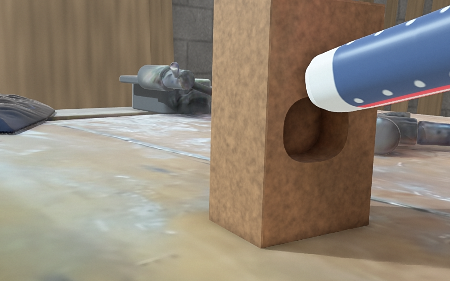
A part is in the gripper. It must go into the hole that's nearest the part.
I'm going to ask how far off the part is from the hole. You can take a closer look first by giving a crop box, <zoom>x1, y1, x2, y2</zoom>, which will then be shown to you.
<zoom>200, 0, 450, 250</zoom>
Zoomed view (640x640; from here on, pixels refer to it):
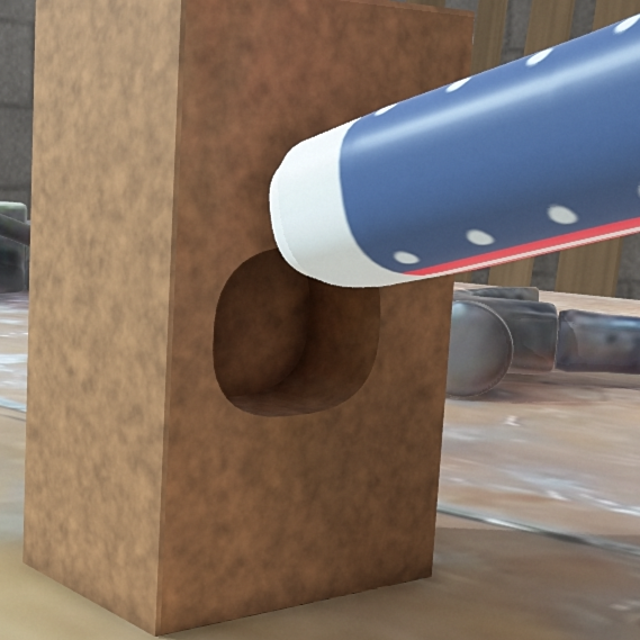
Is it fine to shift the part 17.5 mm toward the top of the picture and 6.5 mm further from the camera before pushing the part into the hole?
No. That move goes the wrong way. Swing the part's tail end 15° toward the bottom of the picture, pivoting on its leading end. Move the part 17.5 mm toward the bottom of the picture and 6.5 mm further from the camera. Then push it straight in.
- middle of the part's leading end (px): (331, 219)
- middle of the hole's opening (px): (300, 331)
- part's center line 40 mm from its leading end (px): (569, 149)
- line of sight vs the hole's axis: 43°
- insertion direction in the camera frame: [-0.53, -0.15, 0.84]
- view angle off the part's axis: 47°
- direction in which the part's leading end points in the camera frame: [-0.54, 0.12, 0.83]
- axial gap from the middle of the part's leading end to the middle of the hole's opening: 9.8 mm
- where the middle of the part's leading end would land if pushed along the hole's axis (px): (286, 215)
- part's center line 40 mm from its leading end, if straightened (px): (565, 237)
